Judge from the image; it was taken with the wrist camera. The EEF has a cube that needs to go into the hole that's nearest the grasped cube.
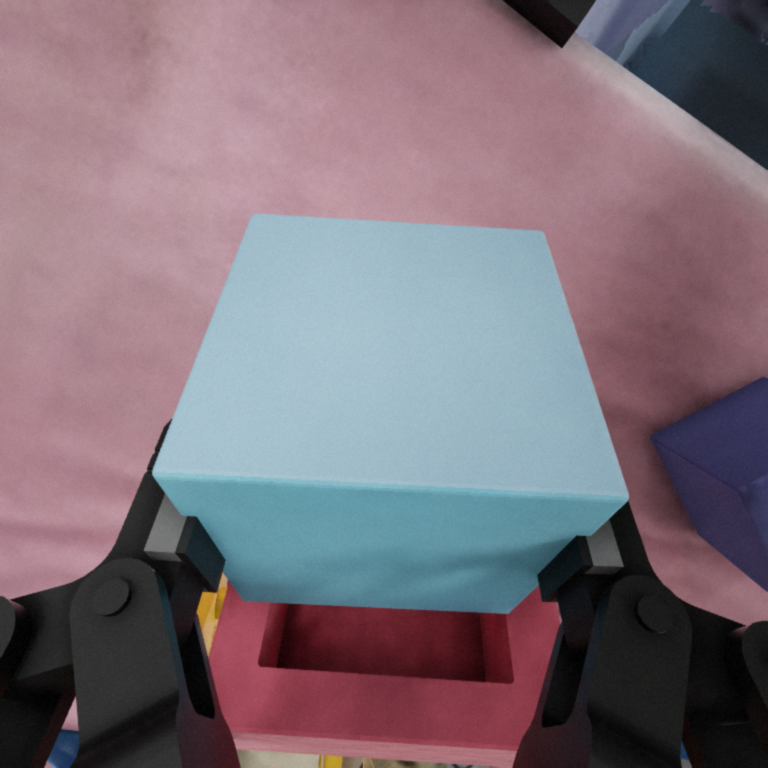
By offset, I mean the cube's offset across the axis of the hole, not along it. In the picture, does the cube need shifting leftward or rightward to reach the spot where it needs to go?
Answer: It needs shifting rightward.

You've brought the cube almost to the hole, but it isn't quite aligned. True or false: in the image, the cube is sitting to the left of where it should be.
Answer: True

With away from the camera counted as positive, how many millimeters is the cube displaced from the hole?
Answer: 7.9 mm

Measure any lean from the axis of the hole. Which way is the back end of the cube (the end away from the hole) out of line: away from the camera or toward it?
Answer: Toward it

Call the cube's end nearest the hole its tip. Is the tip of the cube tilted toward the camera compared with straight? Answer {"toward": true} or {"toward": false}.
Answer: {"toward": false}

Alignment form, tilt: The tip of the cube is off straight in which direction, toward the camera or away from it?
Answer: The tip is off straight by 5° away from the camera.
